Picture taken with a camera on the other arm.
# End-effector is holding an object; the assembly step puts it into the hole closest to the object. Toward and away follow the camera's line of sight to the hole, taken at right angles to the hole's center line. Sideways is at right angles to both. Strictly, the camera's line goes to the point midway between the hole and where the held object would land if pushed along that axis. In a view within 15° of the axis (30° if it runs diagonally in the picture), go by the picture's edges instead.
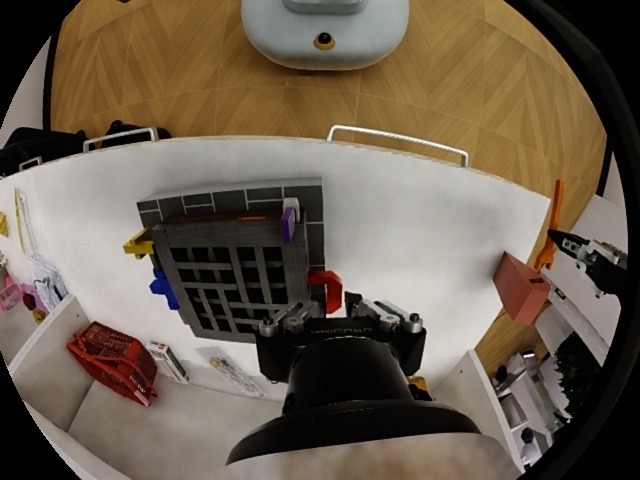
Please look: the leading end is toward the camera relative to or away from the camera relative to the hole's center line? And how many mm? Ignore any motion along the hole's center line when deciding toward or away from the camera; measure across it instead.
Can't tell exactly from this view: probably between 9.0 mm toward and 6.0 mm away. A closer look or another angle would help.
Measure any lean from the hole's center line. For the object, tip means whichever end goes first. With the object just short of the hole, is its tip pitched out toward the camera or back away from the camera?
Out toward the camera
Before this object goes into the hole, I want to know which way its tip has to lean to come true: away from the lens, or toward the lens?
Away from the lens
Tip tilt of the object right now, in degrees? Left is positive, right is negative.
-9°
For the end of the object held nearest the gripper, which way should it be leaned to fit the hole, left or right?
right
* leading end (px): [542, 269]
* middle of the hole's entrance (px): [536, 280]
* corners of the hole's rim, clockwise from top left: [527, 279], [540, 277], [545, 282], [532, 283]
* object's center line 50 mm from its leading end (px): [552, 231]
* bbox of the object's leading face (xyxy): [533, 267, 550, 270]
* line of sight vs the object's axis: 74°
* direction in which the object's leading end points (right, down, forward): [-0.01, 0.95, 0.32]
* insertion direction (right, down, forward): [-0.04, 0.89, 0.46]
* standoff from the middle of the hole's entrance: 17.9 mm
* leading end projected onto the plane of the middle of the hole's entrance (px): [536, 280]
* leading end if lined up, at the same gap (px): [542, 269]
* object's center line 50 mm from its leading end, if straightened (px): [557, 233]
